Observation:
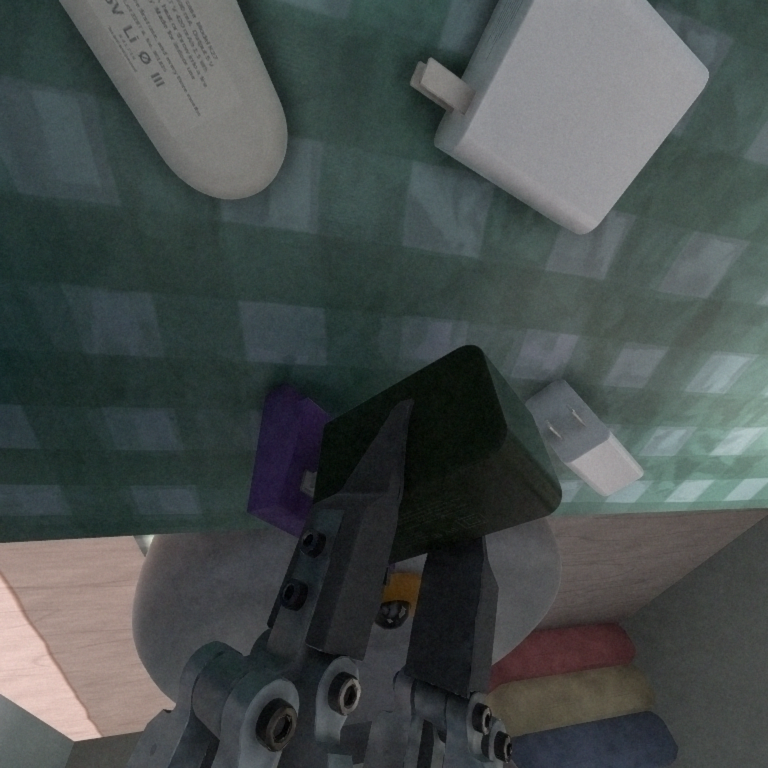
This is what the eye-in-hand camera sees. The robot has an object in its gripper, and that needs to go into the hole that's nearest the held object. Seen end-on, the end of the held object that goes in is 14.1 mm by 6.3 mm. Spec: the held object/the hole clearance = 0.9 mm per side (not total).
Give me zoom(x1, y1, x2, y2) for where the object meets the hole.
zoom(220, 370, 430, 580)
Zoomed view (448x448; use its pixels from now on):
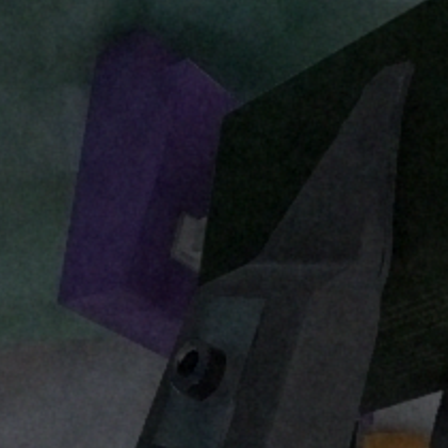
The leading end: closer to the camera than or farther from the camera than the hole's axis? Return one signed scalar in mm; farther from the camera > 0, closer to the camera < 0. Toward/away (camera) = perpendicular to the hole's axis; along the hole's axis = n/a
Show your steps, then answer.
Leading end at (220, 252), hole at (209, 253)
Gap along the axis ≈ 4.3 mm
Pushed straight in, it lands at (203, 256)
Its miss has a component of 6.4 px closer to the camera
Scale that way ≈ 3.72 px/mm
Offset = 6.4 / 3.72 = 1.7 mm
So: -1.7
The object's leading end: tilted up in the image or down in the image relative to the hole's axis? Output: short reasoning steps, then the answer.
Leading end at (220, 252)
30 mm back along its center line: (349, 192)
If it were straight, that would be at (356, 217)
The difference has a component of 26.1 px up in the image
At about 6.19 px/mm, that's 26.1 / 6.19 = 4.2 mm
Its back end leans asin(4.2 / 30) = 8° that way, so its leading end points down in the image
So: down
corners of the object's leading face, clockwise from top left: (194, 220), (249, 252), (245, 283), (189, 251)
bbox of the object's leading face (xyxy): [189, 220, 249, 283]
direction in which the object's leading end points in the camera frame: [-0.78, 0.45, 0.43]
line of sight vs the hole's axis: 48°
